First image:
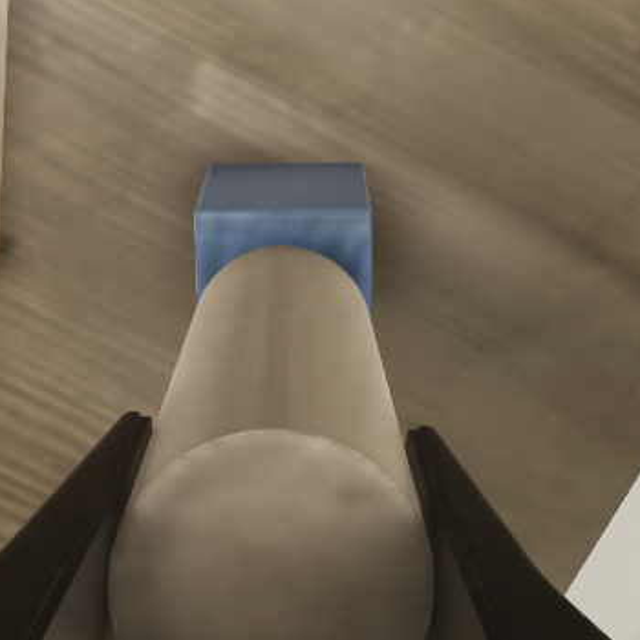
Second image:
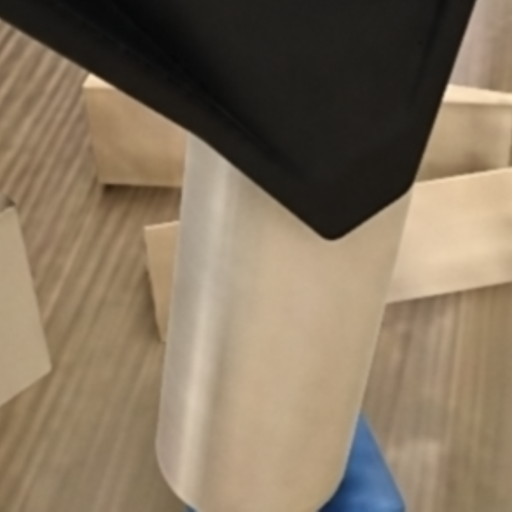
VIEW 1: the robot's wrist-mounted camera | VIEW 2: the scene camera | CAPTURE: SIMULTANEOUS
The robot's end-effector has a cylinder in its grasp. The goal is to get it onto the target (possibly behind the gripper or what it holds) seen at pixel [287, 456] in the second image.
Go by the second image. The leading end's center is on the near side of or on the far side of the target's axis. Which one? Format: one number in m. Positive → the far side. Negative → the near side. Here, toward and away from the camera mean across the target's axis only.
-0.0011
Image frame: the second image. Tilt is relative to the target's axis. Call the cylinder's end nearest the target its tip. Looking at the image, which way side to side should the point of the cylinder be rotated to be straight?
Right
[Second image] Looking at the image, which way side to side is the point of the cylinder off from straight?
Left
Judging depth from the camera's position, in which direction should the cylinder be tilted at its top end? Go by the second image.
Toward the camera's position
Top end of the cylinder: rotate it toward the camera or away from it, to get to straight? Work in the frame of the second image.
Toward
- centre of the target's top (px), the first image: (284, 292)
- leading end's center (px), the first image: (282, 332)
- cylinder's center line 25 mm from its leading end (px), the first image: (280, 377)
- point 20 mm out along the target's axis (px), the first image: (281, 341)
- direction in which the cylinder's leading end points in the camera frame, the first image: [-0.04, -0.09, 0.99]
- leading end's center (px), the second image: (252, 448)
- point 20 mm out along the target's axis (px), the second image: (284, 371)
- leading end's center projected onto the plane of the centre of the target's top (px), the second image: (253, 464)
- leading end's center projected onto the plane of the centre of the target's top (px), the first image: (282, 322)
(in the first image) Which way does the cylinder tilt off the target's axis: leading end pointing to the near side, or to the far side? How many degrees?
far side, 9 deg
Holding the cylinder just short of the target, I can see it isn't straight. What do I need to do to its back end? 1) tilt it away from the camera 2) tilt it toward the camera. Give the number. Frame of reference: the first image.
1
